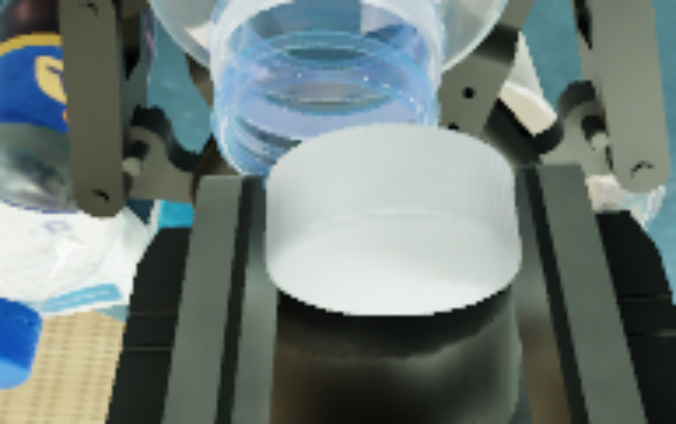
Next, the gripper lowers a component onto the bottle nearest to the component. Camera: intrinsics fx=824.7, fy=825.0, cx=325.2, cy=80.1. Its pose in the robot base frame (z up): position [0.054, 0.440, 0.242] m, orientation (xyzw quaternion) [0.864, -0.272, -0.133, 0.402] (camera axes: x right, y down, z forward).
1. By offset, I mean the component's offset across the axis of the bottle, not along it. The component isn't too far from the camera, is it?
Yes, it is.
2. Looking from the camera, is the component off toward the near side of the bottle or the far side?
Far side
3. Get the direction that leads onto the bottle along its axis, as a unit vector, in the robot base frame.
[0.00, 0.00, -1.00]
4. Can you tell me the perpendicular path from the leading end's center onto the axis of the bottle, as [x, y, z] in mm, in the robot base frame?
[-3.5, 9.5, 0.0]
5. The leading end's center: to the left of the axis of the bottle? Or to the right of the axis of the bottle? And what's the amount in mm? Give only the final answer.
right, 8.1 mm
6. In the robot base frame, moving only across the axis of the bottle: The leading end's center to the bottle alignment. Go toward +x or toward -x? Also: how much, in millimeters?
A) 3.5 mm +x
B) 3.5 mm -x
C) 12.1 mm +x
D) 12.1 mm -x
B
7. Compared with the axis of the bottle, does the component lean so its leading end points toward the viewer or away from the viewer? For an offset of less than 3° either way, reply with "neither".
toward
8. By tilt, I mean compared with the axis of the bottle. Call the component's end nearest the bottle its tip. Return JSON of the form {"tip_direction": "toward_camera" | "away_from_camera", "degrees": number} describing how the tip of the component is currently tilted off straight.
{"tip_direction": "toward_camera", "degrees": 5}
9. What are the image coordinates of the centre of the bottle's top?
x=325, y=143
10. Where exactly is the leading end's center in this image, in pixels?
x=389, y=187
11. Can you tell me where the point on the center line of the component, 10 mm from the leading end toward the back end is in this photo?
x=391, y=260
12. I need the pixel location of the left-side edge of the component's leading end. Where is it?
x=267, y=188
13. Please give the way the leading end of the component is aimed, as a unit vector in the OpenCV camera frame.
[0.01, -0.82, 0.58]
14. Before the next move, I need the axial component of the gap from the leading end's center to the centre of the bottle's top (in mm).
2.8 mm
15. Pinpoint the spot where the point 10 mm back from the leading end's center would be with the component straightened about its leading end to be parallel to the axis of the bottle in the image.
x=392, y=257
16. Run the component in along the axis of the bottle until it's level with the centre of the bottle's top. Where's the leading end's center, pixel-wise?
x=388, y=169
